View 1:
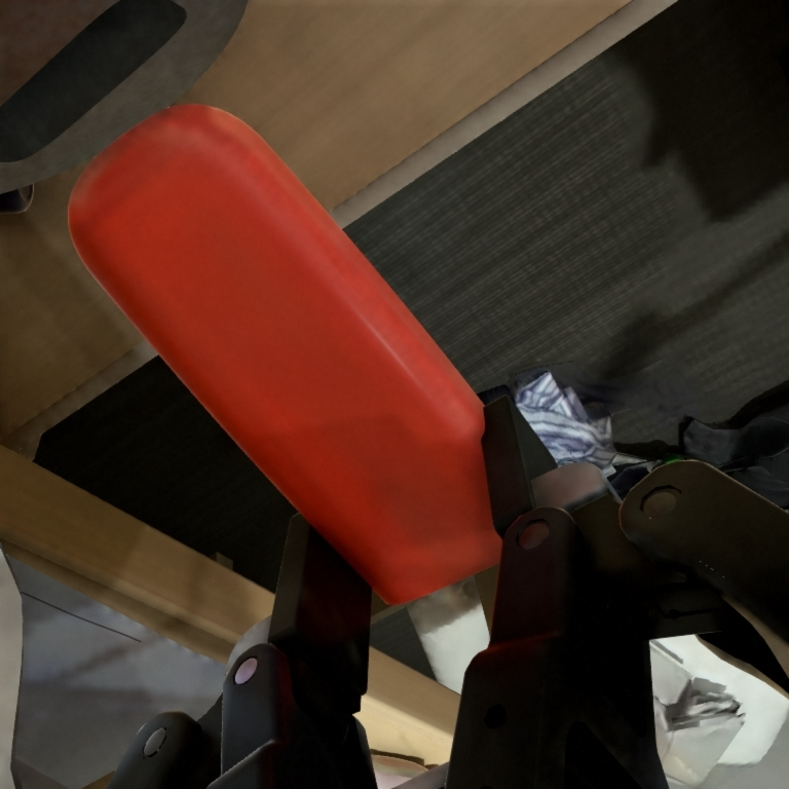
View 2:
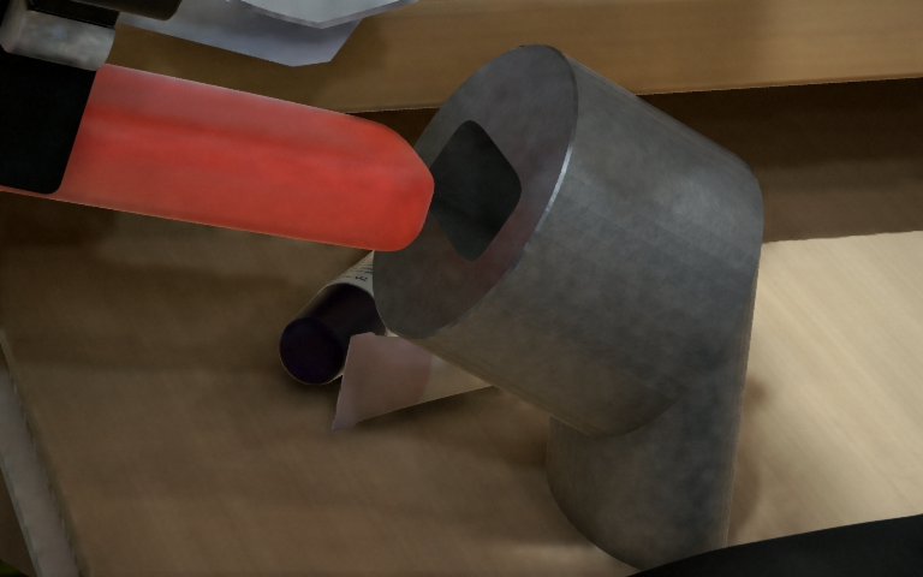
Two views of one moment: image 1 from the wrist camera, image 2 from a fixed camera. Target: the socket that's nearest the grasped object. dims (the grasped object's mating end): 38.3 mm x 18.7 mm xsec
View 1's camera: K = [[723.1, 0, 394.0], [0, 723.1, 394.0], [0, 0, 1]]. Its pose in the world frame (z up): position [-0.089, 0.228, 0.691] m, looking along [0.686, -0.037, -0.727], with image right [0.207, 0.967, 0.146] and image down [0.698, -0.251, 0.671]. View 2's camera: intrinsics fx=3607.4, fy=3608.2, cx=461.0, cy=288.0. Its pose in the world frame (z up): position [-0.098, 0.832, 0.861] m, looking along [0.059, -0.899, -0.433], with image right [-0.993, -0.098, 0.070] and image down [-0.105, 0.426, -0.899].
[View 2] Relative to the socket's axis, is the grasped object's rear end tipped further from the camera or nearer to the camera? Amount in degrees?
Further, 4 deg

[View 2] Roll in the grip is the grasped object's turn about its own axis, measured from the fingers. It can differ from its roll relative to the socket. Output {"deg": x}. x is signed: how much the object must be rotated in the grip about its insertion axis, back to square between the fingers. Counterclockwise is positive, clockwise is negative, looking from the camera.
{"deg": -3}

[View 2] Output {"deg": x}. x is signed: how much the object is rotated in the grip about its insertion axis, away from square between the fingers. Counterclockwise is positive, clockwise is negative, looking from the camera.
{"deg": 3}

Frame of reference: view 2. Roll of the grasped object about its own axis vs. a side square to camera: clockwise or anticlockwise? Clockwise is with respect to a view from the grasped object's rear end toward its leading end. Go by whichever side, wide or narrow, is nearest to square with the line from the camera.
Clockwise

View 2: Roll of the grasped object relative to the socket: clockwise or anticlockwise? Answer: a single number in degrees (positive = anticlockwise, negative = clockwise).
+2

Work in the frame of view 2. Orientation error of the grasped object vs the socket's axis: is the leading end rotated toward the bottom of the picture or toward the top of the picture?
Up

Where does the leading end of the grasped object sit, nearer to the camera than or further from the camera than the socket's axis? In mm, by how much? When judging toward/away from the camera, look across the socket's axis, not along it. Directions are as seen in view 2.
Further, 2.9 mm

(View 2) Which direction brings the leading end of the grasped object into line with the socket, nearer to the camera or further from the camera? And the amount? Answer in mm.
Nearer, 2.9 mm
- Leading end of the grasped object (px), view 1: [117, 138]
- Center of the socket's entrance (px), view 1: [74, 85]
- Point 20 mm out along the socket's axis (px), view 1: [153, 200]
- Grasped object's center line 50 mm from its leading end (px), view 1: [310, 364]
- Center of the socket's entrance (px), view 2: [470, 188]
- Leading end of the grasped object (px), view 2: [420, 192]
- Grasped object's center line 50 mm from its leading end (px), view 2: [179, 147]
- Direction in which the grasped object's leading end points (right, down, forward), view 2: [0.91, 0.16, 0.37]
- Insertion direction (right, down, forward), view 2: [0.78, 0.42, 0.46]
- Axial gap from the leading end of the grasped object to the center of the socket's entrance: 7.7 mm
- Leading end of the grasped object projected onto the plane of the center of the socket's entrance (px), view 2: [451, 209]
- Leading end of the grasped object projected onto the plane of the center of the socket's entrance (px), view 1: [88, 96]
